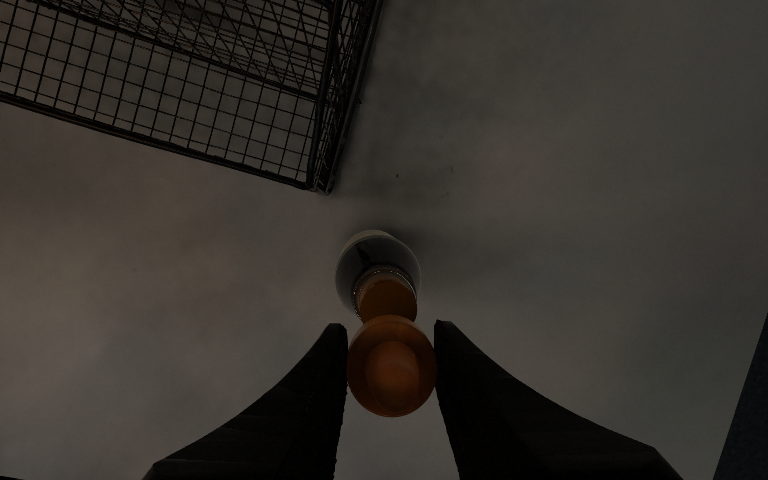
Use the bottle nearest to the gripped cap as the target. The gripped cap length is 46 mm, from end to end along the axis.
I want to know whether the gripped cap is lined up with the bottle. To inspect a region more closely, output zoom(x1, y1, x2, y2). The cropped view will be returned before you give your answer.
zoom(270, 200, 550, 480)
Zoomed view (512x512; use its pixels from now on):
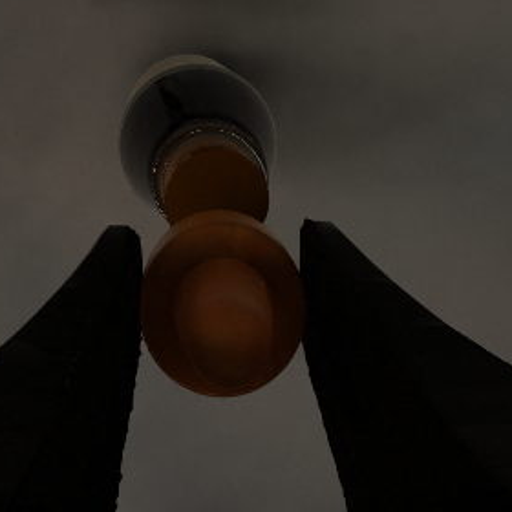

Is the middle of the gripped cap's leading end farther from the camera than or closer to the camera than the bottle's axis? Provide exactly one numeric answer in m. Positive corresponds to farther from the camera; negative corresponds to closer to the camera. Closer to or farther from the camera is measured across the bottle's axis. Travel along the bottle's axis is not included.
0.0110

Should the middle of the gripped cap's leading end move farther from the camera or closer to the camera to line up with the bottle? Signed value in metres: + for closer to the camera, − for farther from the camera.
0.0110

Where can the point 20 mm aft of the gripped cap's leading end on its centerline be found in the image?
(223, 309)

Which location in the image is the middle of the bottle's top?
(217, 201)

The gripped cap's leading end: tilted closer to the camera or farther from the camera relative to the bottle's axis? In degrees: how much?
15 deg farther

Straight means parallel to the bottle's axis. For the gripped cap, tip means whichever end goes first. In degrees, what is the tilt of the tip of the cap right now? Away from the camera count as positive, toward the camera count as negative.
+15°

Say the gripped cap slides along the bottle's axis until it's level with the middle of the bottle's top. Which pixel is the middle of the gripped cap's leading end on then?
(210, 250)

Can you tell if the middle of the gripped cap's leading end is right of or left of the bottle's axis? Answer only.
Left

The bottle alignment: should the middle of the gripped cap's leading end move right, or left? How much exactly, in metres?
0.0048 m right

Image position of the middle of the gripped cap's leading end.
(219, 287)

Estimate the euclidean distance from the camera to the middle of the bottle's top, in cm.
14.8 cm

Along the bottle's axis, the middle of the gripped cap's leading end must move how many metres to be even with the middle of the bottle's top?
0.0209 m

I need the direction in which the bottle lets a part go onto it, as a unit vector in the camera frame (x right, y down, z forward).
[-0.08, -0.08, 0.99]
